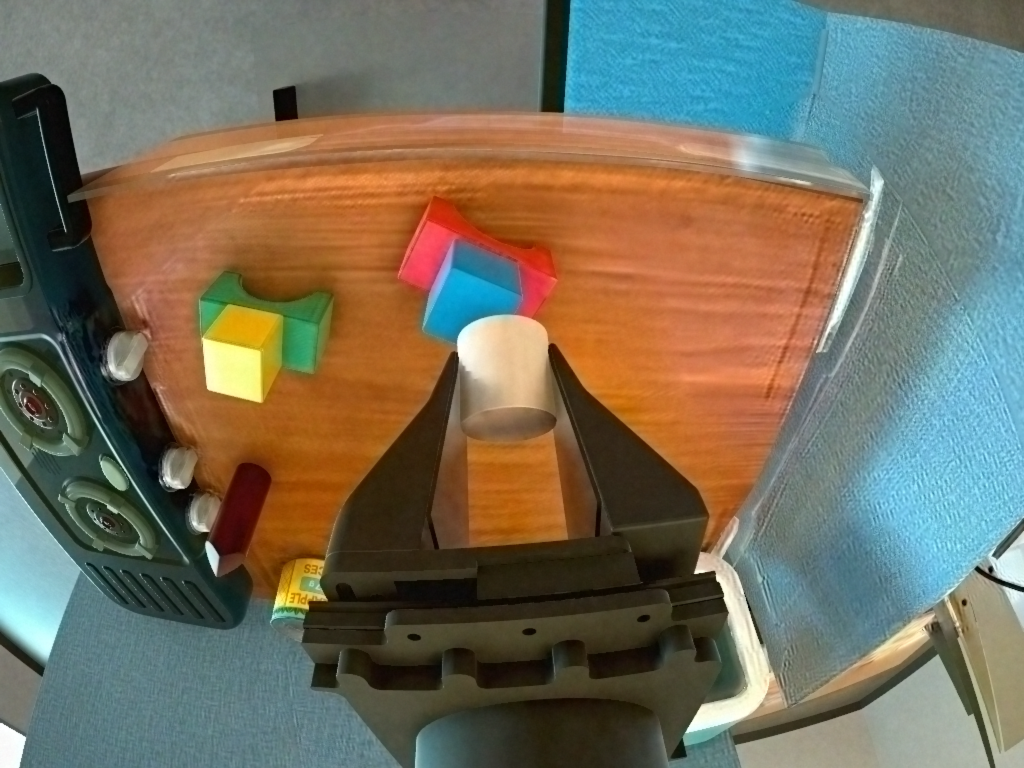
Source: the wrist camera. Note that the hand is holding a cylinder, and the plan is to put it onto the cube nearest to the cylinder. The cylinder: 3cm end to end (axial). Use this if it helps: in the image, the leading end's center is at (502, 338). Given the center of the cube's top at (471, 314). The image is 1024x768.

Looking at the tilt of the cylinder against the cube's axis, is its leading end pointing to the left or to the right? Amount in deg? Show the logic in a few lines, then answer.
Leading end at (502, 338)
20 mm back along its center line: (506, 395)
If it were straight, that would be at (503, 376)
The difference has a component of 3.7 px to the right
At about 3.41 px/mm, that's 3.7 / 3.41 = 1.1 mm
Its back end leans asin(1.1 / 20) = 3° that way, so its leading end points to the left
Answer: left, 3 deg

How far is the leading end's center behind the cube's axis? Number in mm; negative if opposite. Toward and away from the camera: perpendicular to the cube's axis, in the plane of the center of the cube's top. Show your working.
Leading end at (502, 338), cube at (471, 314)
Gap along the axis ≈ 27.5 mm
Pushed straight on, it lands at (500, 297)
Its miss has a component of 17.1 px toward the viewer
Scale that way ≈ 2.38 px/mm
Offset = 17.1 / 2.38 = 7.2 mm
Answer: -7.2

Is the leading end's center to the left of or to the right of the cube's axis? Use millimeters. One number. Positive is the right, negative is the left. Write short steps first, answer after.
Leading end at (502, 338), cube at (471, 314)
Gap along the axis ≈ 27.5 mm
Pushed straight on, it lands at (500, 297)
Its miss has a component of 29.1 px to the right
Scale that way ≈ 2.74 px/mm
Offset = 29.1 / 2.74 = 10.6 mm
Answer: 10.6

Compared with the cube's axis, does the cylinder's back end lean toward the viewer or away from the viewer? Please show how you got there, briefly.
Leading end at (502, 338)
20 mm back along its center line: (506, 395)
If it were straight, that would be at (503, 376)
The difference has a component of 23.7 px away from the viewer
At about 2.69 px/mm, that's 23.7 / 2.69 = 8.8 mm
Its back end leans asin(8.8 / 20) = 26° that way, so its leading end points toward the viewer
Answer: away
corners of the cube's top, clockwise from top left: (451, 266), (524, 296), (490, 357), (420, 331)
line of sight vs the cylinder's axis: 59 deg
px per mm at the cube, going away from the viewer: 2.3
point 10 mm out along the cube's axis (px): (470, 328)
